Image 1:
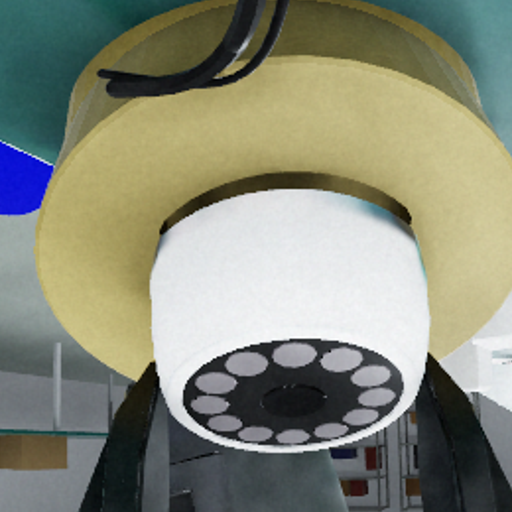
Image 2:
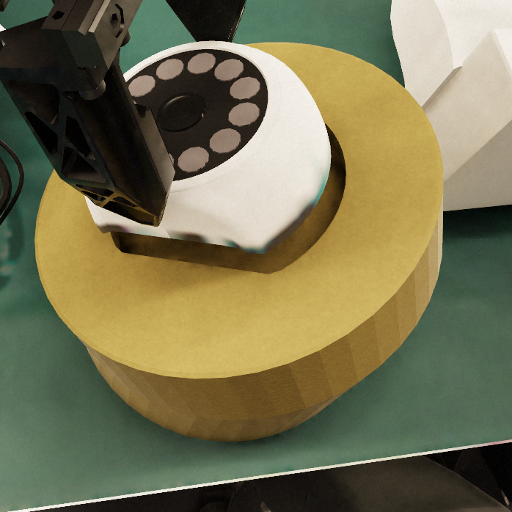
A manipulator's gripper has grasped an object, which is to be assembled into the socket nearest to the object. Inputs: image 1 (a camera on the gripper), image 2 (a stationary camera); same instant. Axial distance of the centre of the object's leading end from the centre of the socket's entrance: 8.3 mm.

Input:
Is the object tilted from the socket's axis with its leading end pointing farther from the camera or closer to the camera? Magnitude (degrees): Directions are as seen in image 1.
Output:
0°

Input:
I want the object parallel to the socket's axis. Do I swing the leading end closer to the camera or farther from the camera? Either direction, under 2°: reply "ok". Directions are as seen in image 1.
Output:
ok

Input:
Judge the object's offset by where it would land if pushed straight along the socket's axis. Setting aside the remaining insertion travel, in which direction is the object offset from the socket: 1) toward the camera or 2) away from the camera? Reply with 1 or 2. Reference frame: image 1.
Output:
1

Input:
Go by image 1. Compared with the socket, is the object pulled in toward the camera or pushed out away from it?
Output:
Pulled in

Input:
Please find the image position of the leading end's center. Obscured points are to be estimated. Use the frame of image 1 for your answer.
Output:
[287, 306]

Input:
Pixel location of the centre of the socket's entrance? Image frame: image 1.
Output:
[287, 289]

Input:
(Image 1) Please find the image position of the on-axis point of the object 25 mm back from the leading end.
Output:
[292, 387]

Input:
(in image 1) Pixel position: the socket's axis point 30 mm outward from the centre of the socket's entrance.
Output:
[295, 381]

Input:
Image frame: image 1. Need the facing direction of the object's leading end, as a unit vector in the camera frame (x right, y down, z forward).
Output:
[-0.03, -0.84, 0.54]

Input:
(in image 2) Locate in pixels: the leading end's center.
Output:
[205, 170]

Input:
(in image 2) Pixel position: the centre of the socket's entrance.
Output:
[220, 185]

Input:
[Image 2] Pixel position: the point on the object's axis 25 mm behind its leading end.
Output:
[184, 120]

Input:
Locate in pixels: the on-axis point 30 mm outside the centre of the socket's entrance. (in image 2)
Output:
[197, 125]

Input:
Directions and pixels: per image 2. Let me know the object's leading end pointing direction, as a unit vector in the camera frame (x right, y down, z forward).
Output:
[0.32, 0.52, 0.79]

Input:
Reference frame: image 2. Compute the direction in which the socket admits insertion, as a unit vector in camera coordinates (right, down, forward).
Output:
[0.32, 0.54, 0.78]

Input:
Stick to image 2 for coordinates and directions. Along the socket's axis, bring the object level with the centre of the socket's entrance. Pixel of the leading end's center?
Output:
[212, 186]

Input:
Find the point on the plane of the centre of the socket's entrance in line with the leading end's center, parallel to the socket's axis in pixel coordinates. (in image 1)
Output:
[285, 282]

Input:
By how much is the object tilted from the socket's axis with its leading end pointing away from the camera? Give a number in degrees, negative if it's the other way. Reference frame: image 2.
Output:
1
